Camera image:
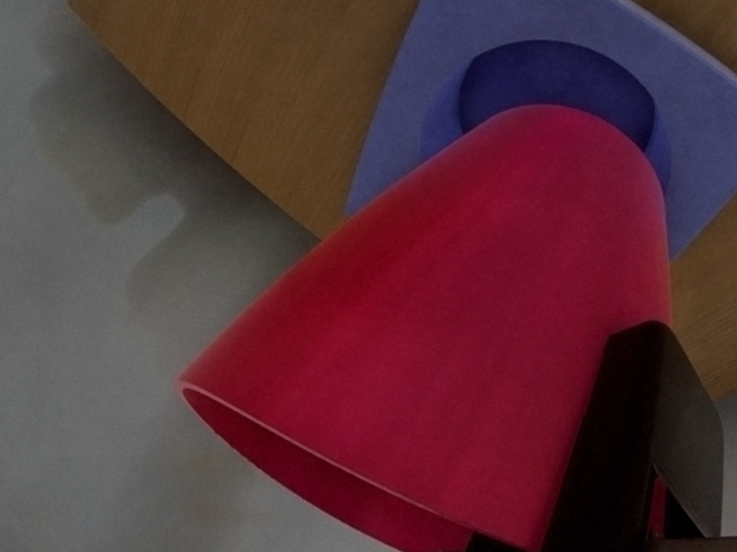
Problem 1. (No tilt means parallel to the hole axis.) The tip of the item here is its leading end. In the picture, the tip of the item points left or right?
right
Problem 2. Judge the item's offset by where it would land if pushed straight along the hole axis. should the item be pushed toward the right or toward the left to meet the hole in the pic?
toward the left
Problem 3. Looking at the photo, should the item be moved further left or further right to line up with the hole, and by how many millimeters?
Further left, 5.1 mm
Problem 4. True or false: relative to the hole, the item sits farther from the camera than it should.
True
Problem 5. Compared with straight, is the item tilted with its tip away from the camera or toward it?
It's tilted with its tip toward the camera.
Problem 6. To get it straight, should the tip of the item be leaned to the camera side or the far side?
Lean it 6° to the far side.
